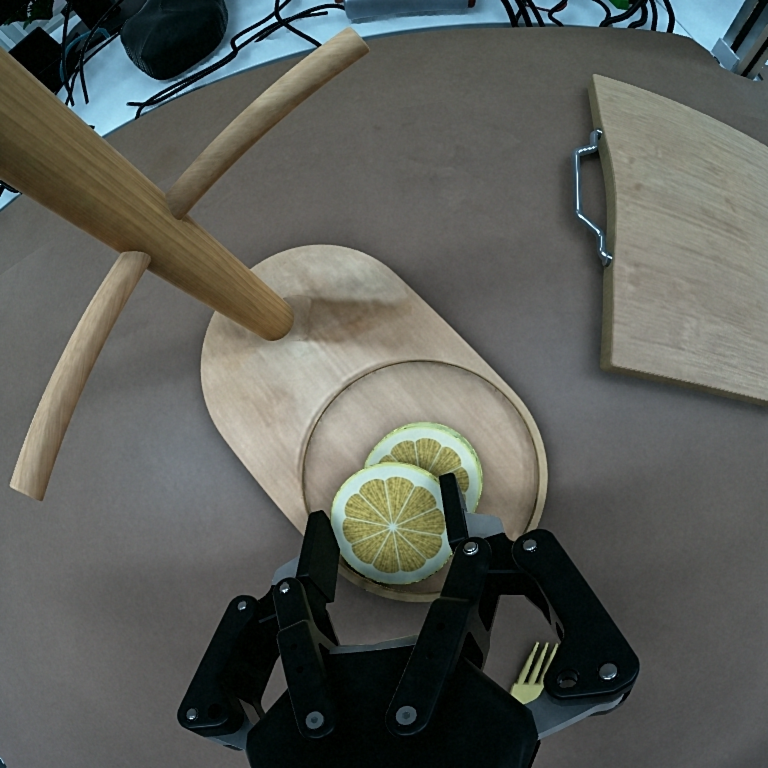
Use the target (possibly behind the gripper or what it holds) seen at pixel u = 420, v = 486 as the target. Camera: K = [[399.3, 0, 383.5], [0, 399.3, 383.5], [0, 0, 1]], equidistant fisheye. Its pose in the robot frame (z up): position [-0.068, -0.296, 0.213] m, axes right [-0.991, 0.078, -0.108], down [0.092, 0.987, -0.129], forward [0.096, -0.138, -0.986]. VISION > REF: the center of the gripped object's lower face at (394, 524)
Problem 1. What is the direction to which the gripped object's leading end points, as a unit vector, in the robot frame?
[-0.10, -0.10, -0.99]

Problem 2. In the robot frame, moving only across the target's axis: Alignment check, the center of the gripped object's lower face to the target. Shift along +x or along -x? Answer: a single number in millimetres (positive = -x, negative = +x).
13

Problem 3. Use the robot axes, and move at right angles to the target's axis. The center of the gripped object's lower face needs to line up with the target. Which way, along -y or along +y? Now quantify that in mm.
-y, 15 mm

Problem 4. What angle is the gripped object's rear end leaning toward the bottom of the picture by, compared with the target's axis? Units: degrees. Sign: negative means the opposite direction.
6.0

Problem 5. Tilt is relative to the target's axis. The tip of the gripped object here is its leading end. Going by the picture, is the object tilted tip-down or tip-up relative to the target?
tip-up

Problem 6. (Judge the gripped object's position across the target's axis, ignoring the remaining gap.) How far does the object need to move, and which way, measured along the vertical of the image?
16 mm toward the top

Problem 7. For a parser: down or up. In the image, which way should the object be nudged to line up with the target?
up

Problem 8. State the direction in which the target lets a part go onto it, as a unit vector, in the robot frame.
[0.00, 0.00, -1.00]
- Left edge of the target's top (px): (360, 485)
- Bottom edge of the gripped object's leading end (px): (395, 580)

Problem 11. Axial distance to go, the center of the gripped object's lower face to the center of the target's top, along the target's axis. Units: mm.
Unclear when looking along the axis: roughly 9 to 29 mm. A look from the side would help.
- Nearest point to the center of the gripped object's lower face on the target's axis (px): (420, 489)
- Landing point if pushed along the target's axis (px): (396, 518)
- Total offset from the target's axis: 20 mm
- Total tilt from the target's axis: 7.9°
